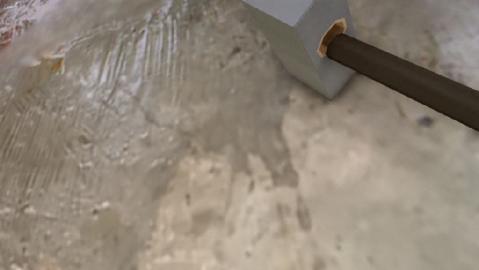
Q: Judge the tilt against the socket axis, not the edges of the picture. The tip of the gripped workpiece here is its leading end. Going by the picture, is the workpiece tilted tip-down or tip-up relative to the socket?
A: tip-down
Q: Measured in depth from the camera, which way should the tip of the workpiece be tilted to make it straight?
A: Toward the camera
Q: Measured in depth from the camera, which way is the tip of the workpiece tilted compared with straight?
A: Away from the camera
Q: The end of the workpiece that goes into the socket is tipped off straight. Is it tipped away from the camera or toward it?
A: away
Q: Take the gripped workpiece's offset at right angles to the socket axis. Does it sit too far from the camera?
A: Yes.
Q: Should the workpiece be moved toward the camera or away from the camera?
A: toward the camera
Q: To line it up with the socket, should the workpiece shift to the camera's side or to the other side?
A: the camera's side
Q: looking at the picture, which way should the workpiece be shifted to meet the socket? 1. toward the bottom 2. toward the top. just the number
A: 2
